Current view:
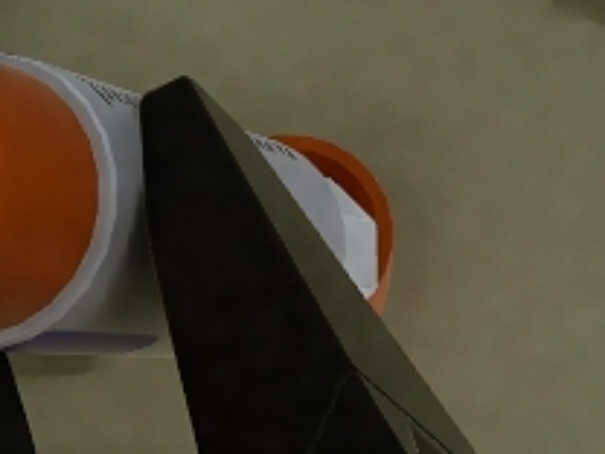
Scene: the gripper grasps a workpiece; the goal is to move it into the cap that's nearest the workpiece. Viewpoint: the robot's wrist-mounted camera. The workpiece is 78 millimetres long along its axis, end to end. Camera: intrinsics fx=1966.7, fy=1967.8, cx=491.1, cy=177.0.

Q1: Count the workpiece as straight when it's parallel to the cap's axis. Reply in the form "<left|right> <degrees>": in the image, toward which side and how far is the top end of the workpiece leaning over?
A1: left 18

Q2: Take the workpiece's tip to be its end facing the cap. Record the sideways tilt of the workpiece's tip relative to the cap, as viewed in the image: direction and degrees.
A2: Right, 18°

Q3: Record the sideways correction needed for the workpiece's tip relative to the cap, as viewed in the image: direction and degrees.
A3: Left, 18°

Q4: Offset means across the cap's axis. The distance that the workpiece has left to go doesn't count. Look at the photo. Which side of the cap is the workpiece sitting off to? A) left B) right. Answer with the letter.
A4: B

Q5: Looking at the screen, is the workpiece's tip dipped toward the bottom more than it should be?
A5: No

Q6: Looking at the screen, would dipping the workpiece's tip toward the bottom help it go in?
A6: Yes

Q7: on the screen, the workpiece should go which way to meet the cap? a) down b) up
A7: b

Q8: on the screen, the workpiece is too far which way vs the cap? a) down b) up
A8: a

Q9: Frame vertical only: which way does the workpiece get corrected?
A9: Toward the top
